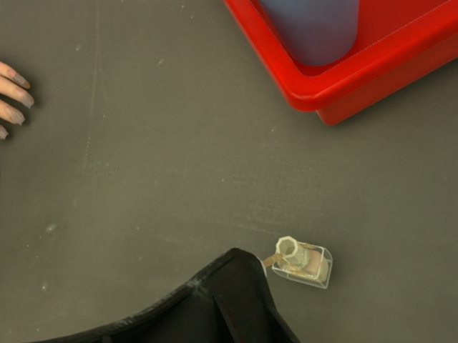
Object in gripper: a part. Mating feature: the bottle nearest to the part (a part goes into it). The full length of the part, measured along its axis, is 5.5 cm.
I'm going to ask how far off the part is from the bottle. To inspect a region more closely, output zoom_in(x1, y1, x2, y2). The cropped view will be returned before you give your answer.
zoom_in(210, 200, 310, 300)
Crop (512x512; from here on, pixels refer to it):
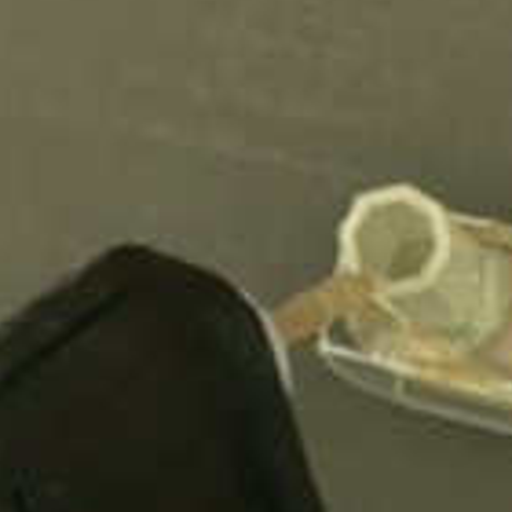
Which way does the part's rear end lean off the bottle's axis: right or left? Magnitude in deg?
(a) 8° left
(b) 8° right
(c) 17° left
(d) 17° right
c
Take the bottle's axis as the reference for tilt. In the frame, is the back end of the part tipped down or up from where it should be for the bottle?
down
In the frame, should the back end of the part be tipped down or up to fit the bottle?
up
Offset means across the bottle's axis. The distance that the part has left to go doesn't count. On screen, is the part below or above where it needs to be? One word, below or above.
below
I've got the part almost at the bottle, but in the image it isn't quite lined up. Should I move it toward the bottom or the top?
top
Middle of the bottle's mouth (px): (395, 240)
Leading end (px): (365, 281)
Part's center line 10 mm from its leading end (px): (313, 309)
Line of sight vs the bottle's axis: 18°
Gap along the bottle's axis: 2.5 mm
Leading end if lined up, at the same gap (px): (389, 234)
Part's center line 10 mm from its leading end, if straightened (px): (339, 258)
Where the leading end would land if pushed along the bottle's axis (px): (371, 287)
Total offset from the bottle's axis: 5.0 mm
